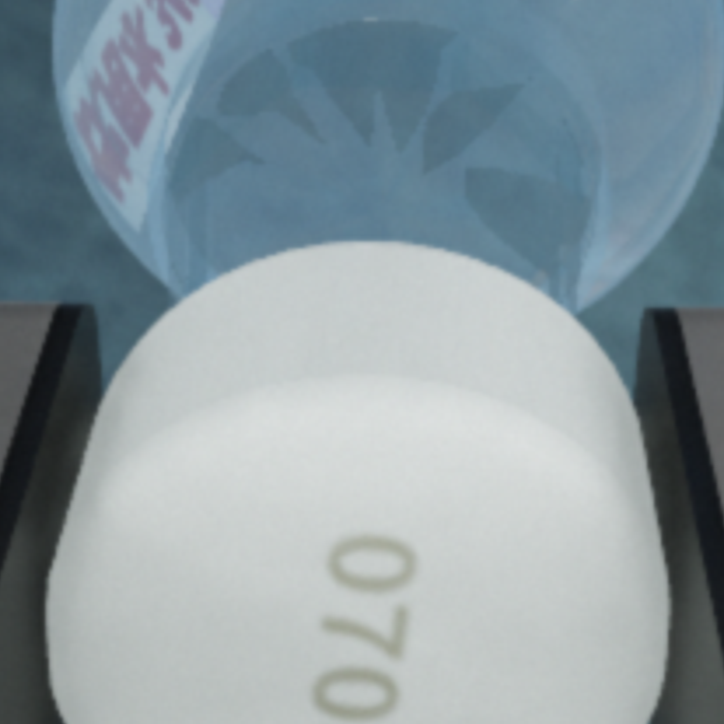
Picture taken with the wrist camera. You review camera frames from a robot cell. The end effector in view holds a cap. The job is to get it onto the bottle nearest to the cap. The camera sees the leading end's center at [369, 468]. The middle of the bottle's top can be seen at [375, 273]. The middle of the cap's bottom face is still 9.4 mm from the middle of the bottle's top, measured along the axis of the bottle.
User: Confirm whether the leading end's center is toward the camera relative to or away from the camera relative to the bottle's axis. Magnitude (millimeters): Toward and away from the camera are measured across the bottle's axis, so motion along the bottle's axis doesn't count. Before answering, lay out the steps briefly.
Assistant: Leading end at [369, 468], bottle at [375, 273]
Gap along the axis ≈ 9.4 mm
Pushed straight on, it lands at [376, 381]
Its miss has a component of 107.4 px away from the camera
Scale that way ≈ 12.2 px/mm
Offset = 107.4 / 12.2 = 8.8 mm
So: 8.8 mm away
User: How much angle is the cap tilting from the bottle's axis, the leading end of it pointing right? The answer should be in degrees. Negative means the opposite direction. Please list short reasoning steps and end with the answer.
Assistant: Leading end at [369, 468]
10 mm back along its center line: [363, 578]
If it were straight, that would be at [361, 577]
The difference has a component of 2.6 px right
At about 16.67 px/mm, that's 2.6 / 16.67 = 0.2 mm
Its rear end leans asin(0.2 / 10) = 1° that way, so its leading end points left
So: -1
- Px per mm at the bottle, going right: 14.5
